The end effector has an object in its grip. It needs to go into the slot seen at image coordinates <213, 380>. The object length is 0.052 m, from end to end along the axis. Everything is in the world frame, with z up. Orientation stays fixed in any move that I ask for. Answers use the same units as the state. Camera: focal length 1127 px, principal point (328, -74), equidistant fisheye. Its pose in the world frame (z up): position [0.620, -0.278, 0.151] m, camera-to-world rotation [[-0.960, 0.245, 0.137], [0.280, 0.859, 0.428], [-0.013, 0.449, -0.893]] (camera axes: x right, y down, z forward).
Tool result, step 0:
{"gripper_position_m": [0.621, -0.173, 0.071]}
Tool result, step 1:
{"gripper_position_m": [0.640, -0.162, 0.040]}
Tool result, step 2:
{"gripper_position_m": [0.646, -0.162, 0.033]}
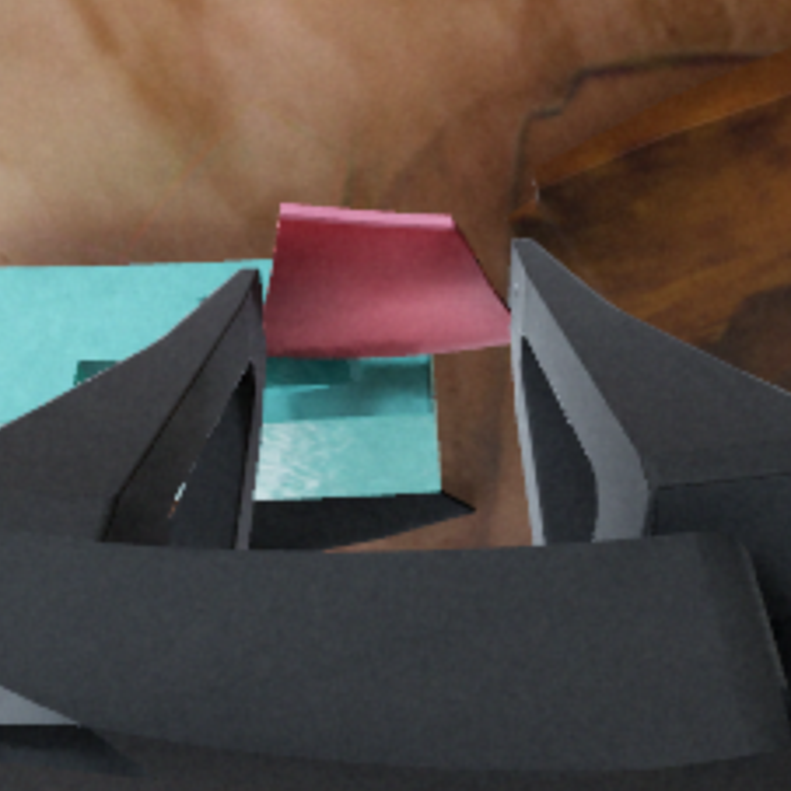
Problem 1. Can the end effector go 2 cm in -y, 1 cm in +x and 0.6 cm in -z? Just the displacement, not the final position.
[0.010, -0.020, -0.006]
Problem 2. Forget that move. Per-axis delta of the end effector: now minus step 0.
[0.025, 0.011, -0.038]
